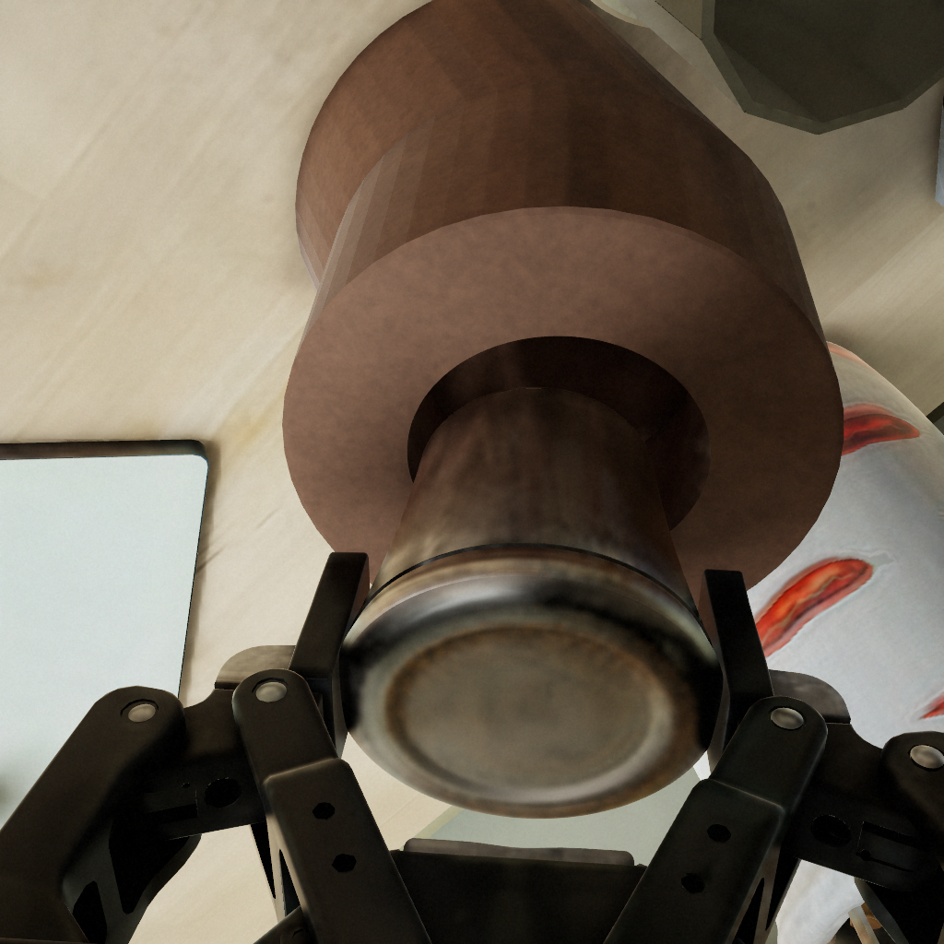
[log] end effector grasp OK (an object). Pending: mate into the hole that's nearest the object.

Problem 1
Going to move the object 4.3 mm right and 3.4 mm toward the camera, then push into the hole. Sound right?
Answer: Yes. It's already straight, so go ahead.
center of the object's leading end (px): (536, 480)
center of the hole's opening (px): (557, 461)
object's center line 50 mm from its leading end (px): (527, 666)
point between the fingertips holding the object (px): (532, 585)
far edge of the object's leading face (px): (534, 565)
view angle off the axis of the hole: 39.7°
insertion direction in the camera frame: [0.07, -0.65, 0.76]
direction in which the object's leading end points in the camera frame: [0.07, -0.64, 0.77]
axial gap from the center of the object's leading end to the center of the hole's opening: 2.2 mm
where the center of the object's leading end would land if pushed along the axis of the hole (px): (536, 473)
